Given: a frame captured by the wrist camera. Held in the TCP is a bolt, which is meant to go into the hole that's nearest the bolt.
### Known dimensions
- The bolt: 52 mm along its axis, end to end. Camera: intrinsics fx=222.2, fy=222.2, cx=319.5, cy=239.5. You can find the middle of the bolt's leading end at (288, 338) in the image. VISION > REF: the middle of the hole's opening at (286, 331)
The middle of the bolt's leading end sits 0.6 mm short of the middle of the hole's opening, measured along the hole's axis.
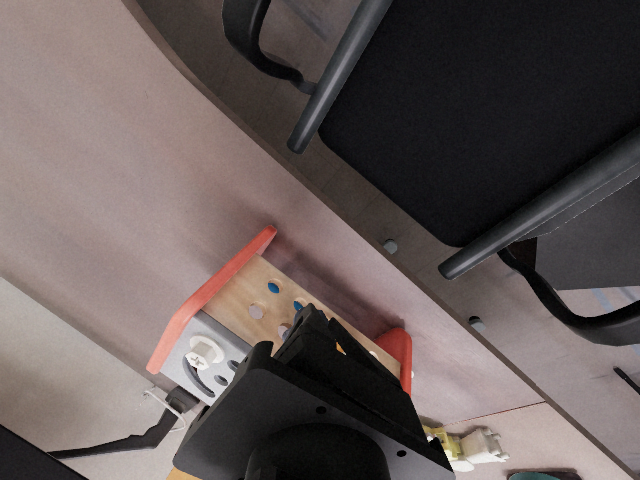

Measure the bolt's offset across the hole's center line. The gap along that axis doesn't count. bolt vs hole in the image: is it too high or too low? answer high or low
low
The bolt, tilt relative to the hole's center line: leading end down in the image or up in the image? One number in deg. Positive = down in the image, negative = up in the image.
-1
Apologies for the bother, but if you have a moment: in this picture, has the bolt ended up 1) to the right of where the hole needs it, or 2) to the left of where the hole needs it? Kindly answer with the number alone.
1
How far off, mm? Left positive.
-2.8 mm
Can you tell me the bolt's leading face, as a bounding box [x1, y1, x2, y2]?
[281, 330, 295, 346]
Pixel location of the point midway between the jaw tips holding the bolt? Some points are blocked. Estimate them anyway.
(317, 315)
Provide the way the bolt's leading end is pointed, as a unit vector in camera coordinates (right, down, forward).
[-0.54, 0.55, 0.63]
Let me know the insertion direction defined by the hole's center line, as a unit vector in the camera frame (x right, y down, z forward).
[-0.52, 0.58, 0.63]
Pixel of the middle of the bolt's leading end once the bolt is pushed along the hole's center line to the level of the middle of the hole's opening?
(288, 338)
